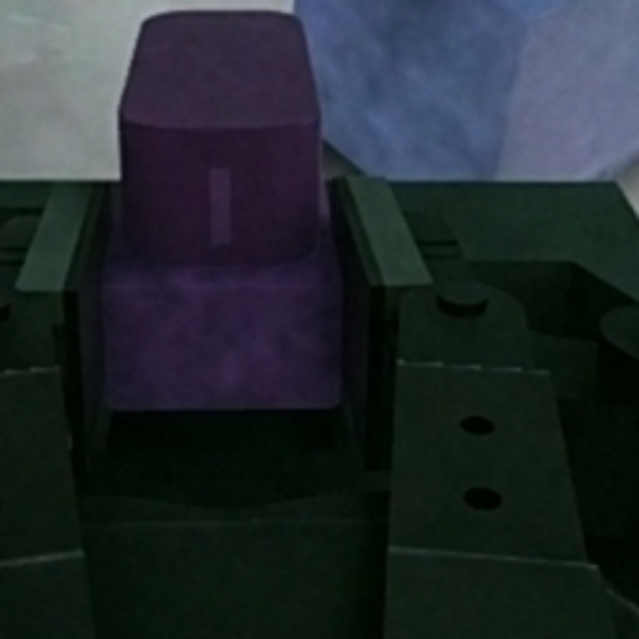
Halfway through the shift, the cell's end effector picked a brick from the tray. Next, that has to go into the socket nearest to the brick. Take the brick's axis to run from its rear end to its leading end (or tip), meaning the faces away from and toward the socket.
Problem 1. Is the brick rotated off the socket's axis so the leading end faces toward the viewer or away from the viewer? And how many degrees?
3.6° toward
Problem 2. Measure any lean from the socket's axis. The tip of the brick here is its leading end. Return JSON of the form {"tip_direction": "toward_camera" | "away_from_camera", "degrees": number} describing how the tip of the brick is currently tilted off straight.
{"tip_direction": "toward_camera", "degrees": 3.6}
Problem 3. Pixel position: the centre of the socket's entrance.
(222, 308)
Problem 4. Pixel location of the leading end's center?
(224, 293)
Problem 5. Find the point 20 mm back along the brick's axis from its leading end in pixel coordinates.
(222, 170)
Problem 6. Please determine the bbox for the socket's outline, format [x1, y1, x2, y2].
[82, 207, 351, 450]
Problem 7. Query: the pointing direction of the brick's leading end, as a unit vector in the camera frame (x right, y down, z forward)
[0.01, 0.94, 0.34]
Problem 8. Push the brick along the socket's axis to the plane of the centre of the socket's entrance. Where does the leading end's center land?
(224, 315)
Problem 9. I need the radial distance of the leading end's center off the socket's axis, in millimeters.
1.9
